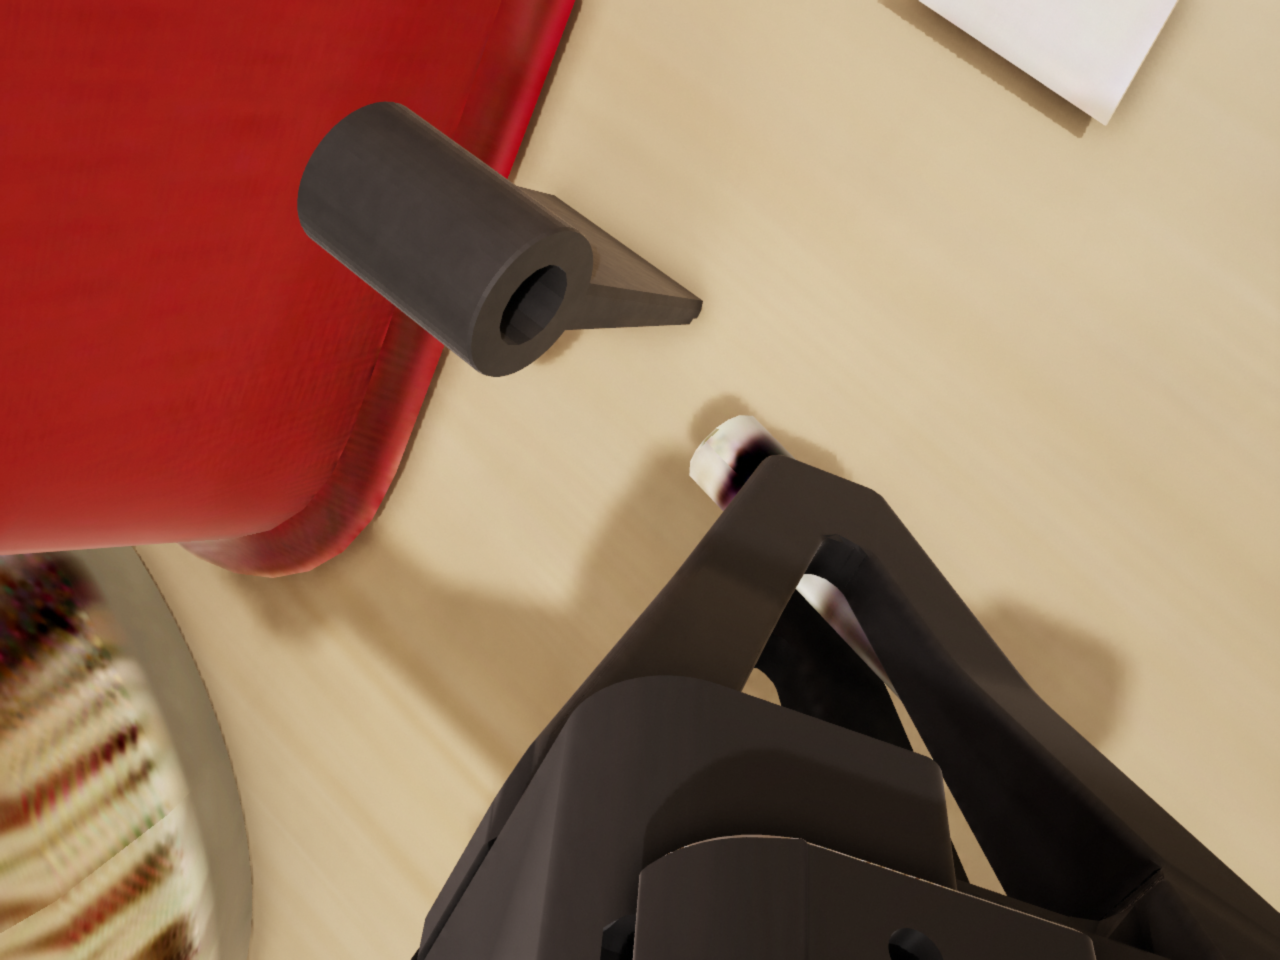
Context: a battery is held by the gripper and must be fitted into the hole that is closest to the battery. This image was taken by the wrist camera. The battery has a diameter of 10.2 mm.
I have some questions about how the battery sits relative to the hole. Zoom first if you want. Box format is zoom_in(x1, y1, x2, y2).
zoom_in(420, 140, 860, 580)
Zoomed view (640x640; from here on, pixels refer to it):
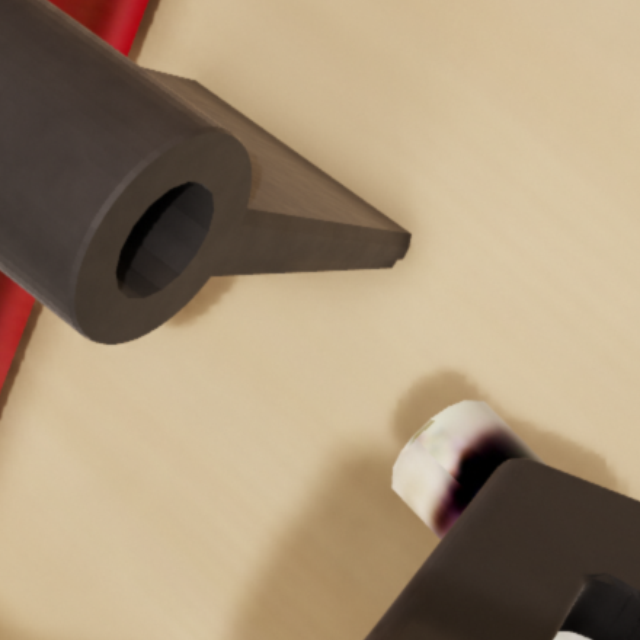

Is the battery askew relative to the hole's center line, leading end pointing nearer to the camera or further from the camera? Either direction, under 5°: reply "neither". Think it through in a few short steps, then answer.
If it were straight, the battery would be seen about 70° from end-on
It's seen about 68° from end-on
Its tail end leans 70 - 68 = 2° nearer to the camera, so its leading end points further from the camera
Answer: neither

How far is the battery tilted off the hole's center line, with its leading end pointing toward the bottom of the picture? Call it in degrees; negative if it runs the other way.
-8

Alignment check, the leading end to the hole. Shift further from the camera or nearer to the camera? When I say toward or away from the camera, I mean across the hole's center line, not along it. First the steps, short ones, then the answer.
Leading end at (428, 435), hole at (165, 241)
Gap along the axis ≈ 31.4 mm
Pushed straight in, it lands at (158, 231)
Its miss has a component of 11.1 px nearer to the camera
Scale that way ≈ 5.65 px/mm
Offset = 11.1 / 5.65 = 2.0 mm
Answer: further

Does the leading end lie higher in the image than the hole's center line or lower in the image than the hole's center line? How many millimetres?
higher, 0.3 mm

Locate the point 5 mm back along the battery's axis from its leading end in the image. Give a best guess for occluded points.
(468, 477)

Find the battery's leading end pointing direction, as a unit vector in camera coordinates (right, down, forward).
[-0.62, -0.68, 0.39]

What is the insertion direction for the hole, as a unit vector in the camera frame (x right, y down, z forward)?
[-0.73, -0.58, 0.37]

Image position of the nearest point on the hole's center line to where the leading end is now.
(433, 443)

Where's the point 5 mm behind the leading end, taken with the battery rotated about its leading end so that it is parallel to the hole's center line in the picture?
(475, 470)
